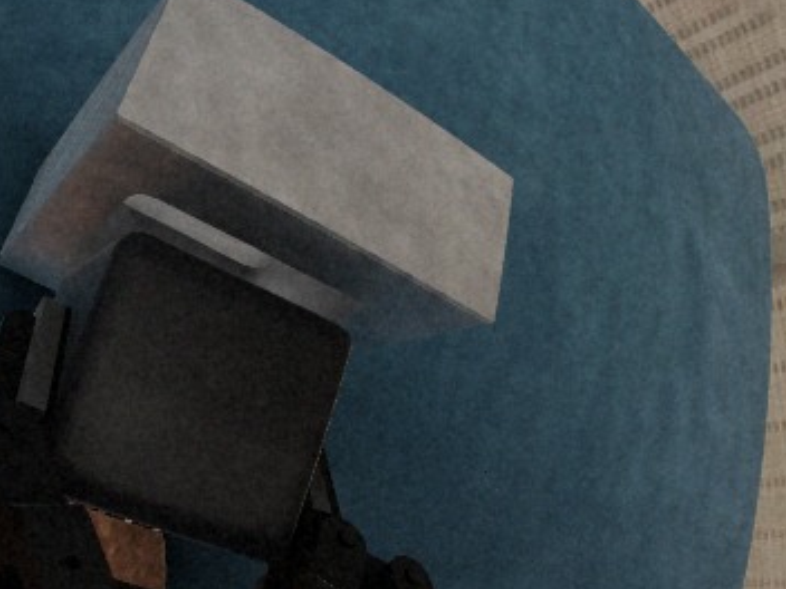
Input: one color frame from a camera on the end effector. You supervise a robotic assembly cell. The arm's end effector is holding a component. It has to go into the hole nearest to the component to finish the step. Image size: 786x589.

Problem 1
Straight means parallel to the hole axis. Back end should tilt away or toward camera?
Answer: toward
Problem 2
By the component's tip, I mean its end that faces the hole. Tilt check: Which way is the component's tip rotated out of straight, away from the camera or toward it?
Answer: The tip is rotated 3.4° toward the camera.
